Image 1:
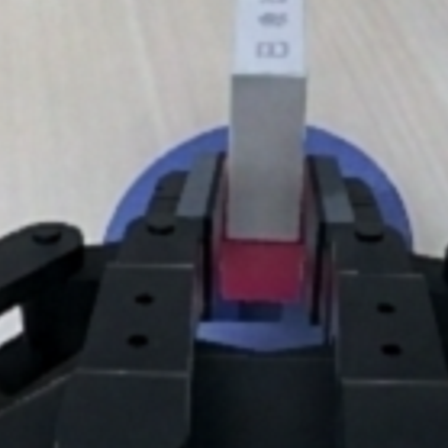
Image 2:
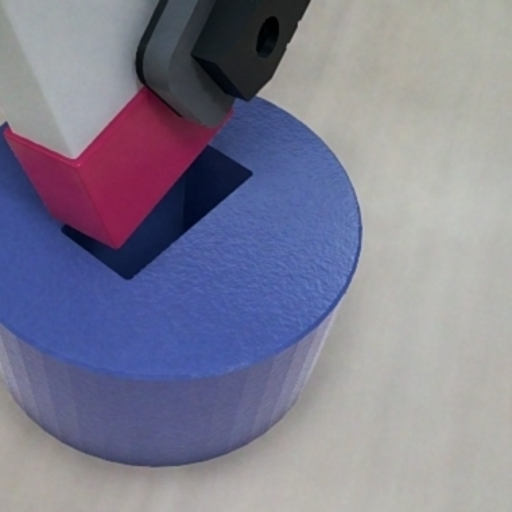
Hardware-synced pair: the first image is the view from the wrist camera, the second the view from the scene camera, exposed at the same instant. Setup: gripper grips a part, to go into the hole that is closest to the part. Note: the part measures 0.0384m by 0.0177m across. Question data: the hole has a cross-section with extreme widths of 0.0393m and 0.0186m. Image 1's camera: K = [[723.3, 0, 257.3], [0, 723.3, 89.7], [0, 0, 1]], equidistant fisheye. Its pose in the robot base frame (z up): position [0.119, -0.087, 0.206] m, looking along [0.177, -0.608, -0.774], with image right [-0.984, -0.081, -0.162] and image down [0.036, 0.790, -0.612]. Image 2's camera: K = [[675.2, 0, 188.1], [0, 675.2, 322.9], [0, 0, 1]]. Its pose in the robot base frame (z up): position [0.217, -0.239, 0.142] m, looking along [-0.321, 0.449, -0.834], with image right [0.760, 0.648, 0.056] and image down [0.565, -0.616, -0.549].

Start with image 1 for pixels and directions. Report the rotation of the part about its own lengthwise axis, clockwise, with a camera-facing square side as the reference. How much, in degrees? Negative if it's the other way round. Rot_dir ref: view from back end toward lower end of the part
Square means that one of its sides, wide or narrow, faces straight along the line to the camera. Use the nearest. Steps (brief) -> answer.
Across its lower end, its midline runs from (226, 234) to (298, 237)
Square to the camera, that would run from (226, 234) to (298, 237)
So it's rolled about 0°
=> 0

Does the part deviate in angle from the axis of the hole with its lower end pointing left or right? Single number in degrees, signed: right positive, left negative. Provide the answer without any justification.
-13

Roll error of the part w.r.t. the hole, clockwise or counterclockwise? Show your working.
Across its lower end, its midline runs from (226, 234) to (298, 237)
Matched to the hole, that would run from (226, 233) to (298, 239)
So it's rolled about 4° counterclockwise
=> Counterclockwise

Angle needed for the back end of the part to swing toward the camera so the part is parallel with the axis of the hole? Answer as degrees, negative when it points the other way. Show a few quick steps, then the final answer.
Lower end at (262, 236)
50 mm back along its center line: (268, 80)
If it were straight, that would be at (221, 118)
The difference has a component of 25.5 px away from the camera
At about 4.02 px/mm, that's 25.5 / 4.02 = 6.3 mm
Its back end leans asin(6.3 / 50) = 7° that way, so its lower end points toward the camera
=> 7

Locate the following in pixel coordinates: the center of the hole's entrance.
(250, 250)

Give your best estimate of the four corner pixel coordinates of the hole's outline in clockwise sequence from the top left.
(223, 185), (290, 184), (281, 322), (206, 321)

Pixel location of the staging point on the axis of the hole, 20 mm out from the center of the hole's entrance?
(235, 214)

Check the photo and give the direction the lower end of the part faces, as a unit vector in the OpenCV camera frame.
[-0.02, 0.76, 0.65]

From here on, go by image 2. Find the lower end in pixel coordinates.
(144, 163)

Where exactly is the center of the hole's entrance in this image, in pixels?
(160, 200)

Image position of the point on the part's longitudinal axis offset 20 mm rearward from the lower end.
(114, 82)

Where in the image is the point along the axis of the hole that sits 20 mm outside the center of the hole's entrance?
(163, 122)

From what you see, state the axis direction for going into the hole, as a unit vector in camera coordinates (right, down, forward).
[-0.06, 0.55, 0.83]

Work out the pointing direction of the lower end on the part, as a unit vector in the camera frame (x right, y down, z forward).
[0.20, 0.49, 0.85]

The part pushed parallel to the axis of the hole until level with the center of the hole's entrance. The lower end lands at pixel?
(144, 190)

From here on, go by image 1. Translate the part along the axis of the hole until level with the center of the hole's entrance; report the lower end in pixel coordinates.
(267, 249)

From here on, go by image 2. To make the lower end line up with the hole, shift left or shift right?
Right

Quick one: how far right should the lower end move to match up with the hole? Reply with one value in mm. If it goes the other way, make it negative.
3.5

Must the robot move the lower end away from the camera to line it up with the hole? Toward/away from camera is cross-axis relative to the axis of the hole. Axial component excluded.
No

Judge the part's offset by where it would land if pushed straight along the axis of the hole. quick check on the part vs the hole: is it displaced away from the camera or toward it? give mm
away from the camera, 2.6 mm
